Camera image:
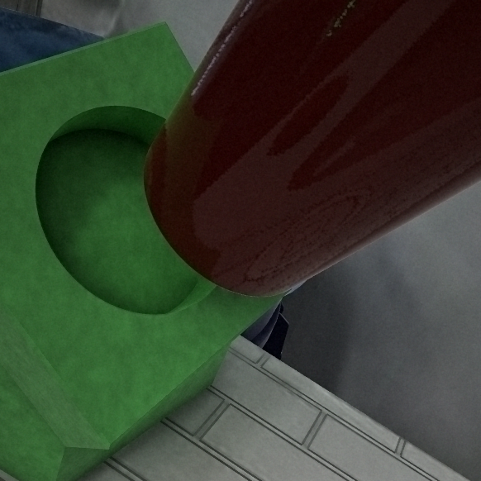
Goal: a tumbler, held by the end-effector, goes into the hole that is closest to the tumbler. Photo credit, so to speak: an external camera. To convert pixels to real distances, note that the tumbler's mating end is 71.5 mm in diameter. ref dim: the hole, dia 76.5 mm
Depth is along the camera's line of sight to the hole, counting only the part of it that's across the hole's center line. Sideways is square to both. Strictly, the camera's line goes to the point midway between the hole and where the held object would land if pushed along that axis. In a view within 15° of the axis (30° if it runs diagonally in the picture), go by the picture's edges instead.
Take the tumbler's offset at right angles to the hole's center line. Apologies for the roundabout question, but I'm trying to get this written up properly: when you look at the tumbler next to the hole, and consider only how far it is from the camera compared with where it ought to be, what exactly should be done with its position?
Move it closer to the camera
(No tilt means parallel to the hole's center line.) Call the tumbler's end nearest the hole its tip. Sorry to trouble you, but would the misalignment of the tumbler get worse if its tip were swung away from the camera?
No
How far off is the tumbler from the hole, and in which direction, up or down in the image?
14.5 mm down
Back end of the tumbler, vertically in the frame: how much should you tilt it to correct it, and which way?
12°, down
